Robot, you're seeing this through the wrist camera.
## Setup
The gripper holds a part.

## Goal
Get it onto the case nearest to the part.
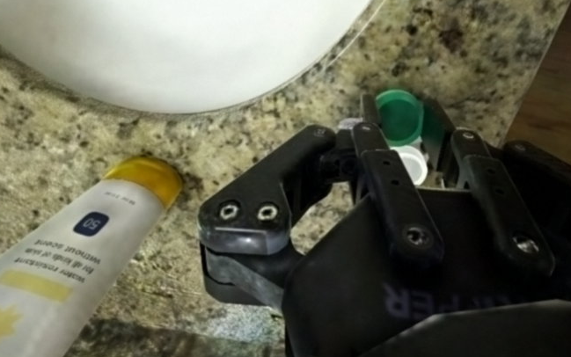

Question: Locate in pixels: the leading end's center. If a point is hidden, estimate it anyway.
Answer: [394, 115]

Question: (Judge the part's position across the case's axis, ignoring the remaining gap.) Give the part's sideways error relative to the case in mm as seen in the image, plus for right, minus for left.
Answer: -7.3 mm

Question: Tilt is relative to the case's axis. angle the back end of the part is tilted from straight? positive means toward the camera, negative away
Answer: +12°

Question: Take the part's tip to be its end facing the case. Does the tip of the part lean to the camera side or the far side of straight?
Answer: It leans to the far side, by 12°.

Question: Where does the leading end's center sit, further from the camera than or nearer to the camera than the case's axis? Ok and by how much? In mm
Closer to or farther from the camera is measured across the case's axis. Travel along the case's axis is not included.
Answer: nearer, 18.6 mm

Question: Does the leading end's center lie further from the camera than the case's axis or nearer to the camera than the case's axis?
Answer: nearer

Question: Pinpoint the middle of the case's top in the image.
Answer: [411, 127]

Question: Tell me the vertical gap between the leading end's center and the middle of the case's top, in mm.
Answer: 13.5 mm

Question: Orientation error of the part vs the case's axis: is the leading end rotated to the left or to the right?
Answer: left

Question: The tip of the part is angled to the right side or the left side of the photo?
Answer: It is angled to the left side.
